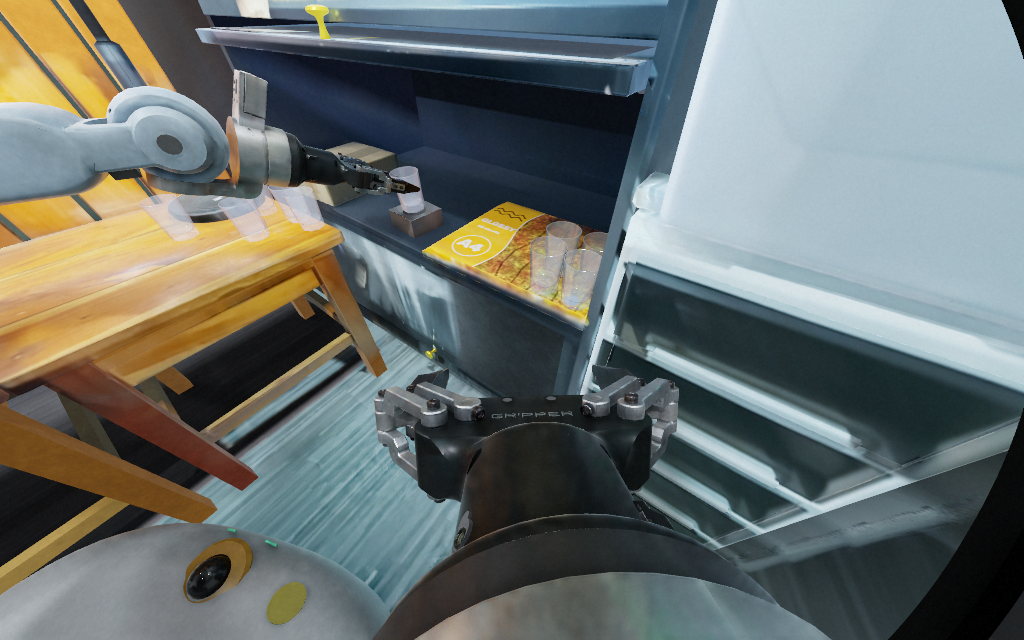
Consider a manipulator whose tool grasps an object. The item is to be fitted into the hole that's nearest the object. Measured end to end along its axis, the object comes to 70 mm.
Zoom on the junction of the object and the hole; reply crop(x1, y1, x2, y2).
crop(350, 150, 450, 250)
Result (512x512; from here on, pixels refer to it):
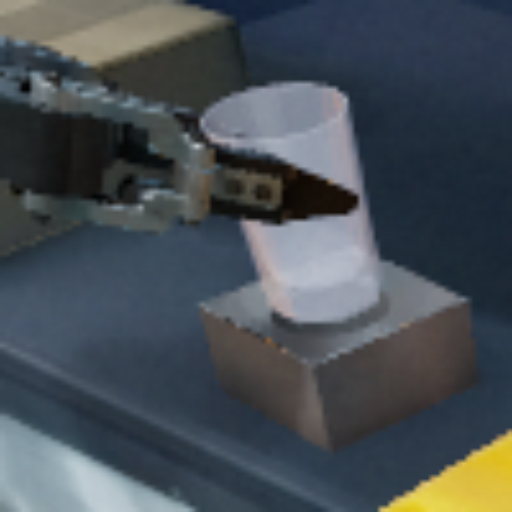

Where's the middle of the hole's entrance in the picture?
(330, 307)

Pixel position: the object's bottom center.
(329, 299)

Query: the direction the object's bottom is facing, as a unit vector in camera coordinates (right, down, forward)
[0.05, 0.68, 0.73]

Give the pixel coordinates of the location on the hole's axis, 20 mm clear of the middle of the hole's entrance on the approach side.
(320, 257)

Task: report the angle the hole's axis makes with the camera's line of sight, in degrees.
65°

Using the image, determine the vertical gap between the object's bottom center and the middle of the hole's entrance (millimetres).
3.5 mm

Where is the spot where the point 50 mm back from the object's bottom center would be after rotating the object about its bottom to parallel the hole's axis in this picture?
(301, 166)

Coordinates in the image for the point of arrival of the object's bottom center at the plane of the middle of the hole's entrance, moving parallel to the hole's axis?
(331, 308)
